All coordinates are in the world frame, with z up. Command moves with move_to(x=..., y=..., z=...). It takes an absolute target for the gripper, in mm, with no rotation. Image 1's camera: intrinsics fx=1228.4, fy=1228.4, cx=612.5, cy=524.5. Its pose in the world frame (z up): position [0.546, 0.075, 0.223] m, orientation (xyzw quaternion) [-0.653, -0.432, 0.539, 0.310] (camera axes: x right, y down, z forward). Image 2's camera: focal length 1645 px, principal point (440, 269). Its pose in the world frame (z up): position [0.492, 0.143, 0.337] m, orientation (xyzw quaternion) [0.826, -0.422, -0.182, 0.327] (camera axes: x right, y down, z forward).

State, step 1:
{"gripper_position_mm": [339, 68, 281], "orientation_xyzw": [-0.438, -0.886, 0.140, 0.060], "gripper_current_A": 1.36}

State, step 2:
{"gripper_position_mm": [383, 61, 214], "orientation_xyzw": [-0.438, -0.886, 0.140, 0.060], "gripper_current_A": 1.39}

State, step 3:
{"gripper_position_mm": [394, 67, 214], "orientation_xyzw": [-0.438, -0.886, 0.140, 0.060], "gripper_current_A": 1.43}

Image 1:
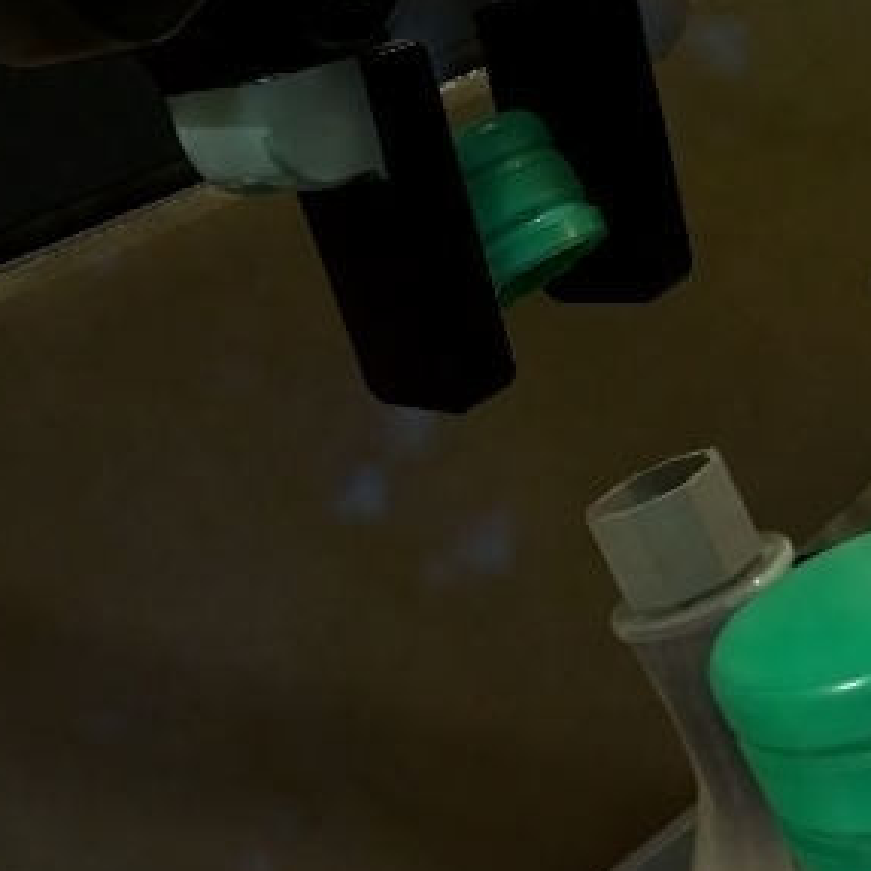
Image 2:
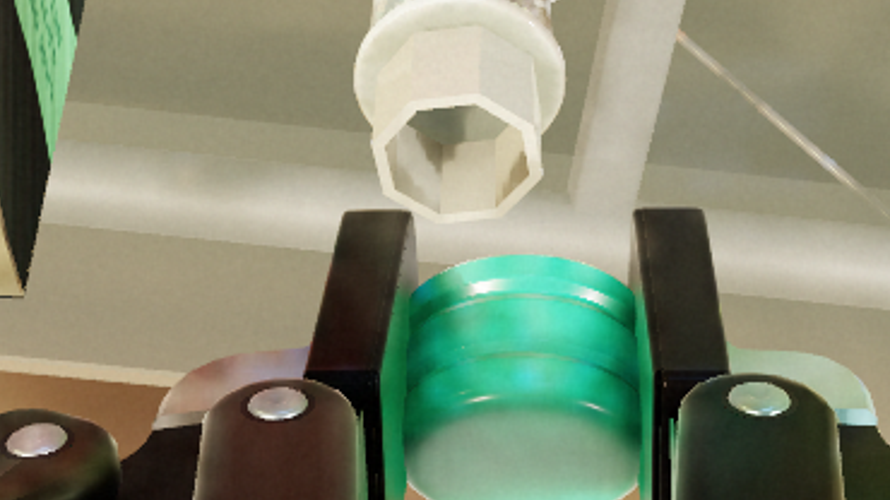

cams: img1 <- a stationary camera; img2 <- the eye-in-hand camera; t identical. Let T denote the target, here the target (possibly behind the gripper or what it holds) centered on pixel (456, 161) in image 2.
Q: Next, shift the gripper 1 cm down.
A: move_to(x=394, y=67, z=204)

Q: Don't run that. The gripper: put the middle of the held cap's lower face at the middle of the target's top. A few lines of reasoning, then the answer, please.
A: Now at [394, 67, 214]
Move by [-7, 4, -30]
x: 394 - 7 = 387
y: 67 + 4 = 71
z: 214 - 30 = 184
Final answer: move_to(x=387, y=71, z=184)

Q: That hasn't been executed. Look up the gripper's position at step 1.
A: [339, 68, 281]
